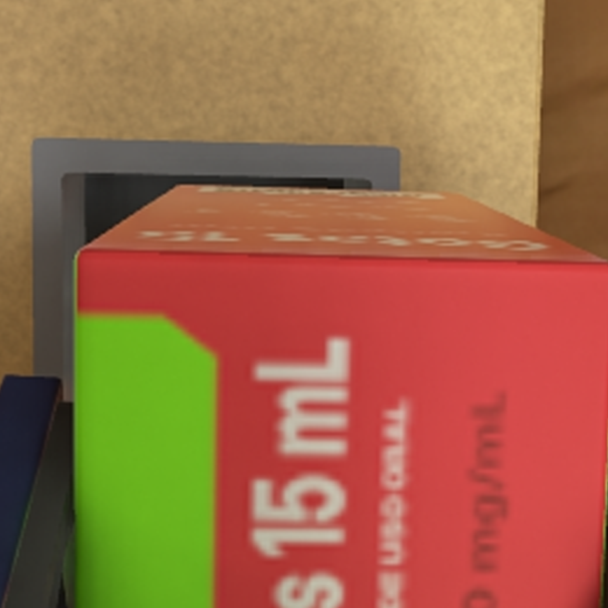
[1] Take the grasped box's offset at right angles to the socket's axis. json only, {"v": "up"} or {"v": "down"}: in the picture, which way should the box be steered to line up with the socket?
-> {"v": "down"}
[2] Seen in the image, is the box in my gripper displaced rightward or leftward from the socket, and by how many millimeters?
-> Rightward, 11.3 mm
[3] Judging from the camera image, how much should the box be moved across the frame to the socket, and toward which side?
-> 11.3 mm toward the left
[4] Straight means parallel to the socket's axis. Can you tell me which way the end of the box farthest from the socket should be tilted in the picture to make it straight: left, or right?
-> Right
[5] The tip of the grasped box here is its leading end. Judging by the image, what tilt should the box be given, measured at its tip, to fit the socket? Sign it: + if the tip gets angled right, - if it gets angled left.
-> -3.1°
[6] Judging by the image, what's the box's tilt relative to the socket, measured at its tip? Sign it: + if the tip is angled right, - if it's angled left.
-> 3.1°
